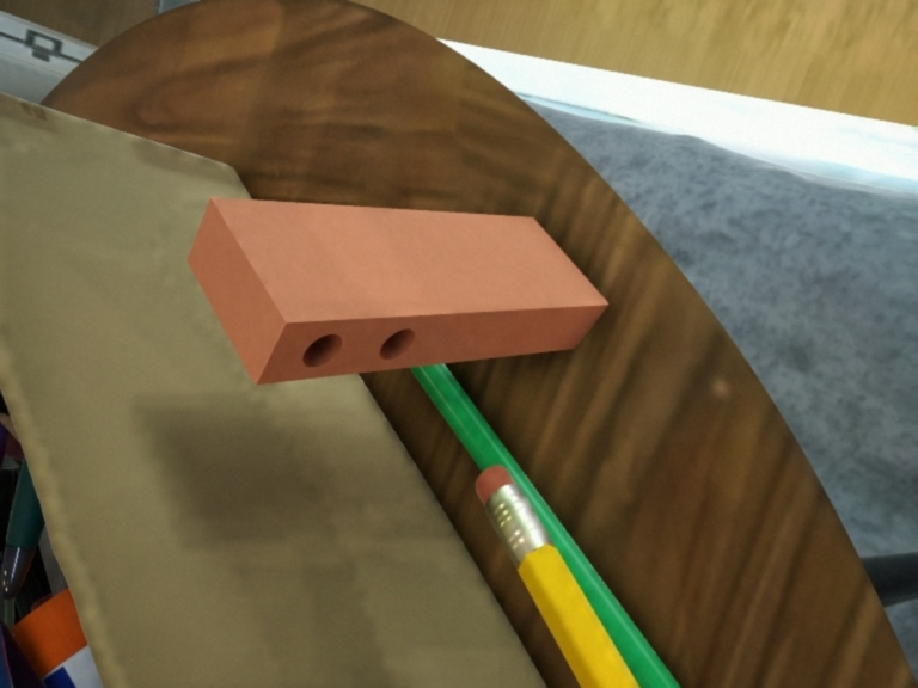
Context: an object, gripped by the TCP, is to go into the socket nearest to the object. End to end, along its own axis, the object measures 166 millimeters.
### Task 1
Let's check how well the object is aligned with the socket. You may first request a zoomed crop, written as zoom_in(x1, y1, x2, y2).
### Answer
zoom_in(250, 230, 600, 580)
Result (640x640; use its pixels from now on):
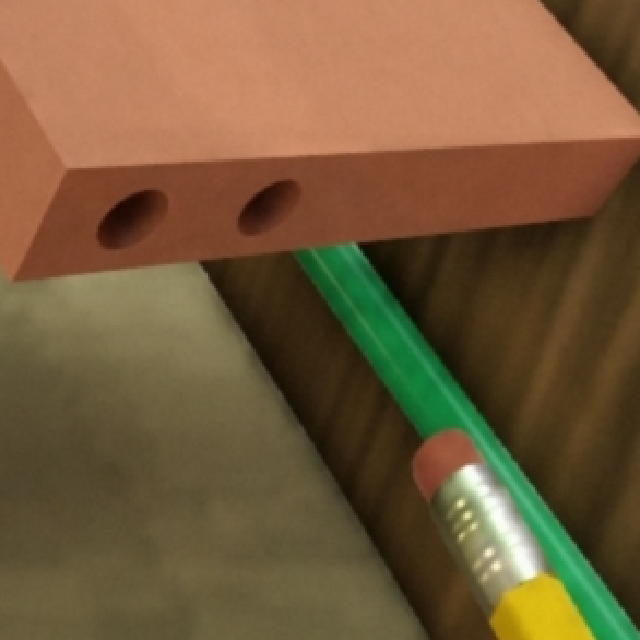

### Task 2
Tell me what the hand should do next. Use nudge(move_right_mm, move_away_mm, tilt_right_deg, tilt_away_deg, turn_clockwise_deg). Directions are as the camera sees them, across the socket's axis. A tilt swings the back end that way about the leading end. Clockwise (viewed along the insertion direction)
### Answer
nudge(-0.3, 0.1, 4, 15, 0)
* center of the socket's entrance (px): [269, 208]
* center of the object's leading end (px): [437, 449]
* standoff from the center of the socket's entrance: 32.9 mm
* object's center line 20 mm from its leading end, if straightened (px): [557, 624]
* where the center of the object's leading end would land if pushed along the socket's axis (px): [271, 206]
